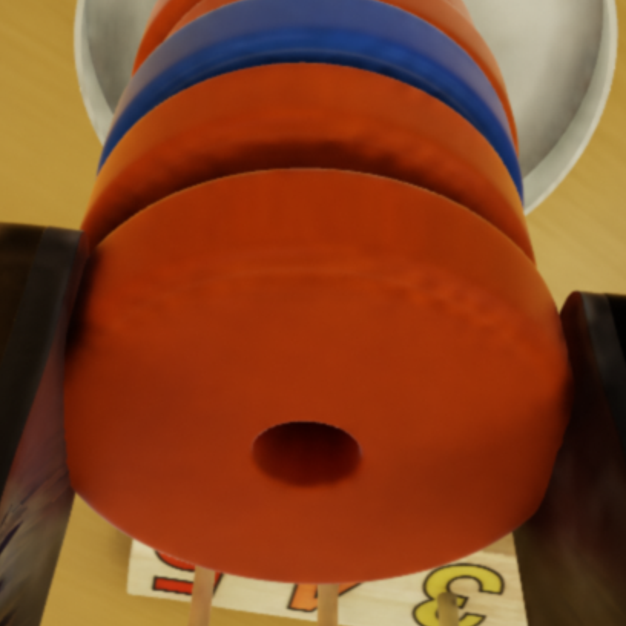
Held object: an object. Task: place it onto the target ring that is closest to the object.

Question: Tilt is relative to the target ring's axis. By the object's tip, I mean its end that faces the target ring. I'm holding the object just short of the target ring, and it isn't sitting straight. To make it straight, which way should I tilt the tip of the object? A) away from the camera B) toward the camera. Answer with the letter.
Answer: A
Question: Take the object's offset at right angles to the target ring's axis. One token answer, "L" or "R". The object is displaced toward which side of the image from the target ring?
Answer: R
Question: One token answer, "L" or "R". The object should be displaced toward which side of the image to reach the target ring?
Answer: L
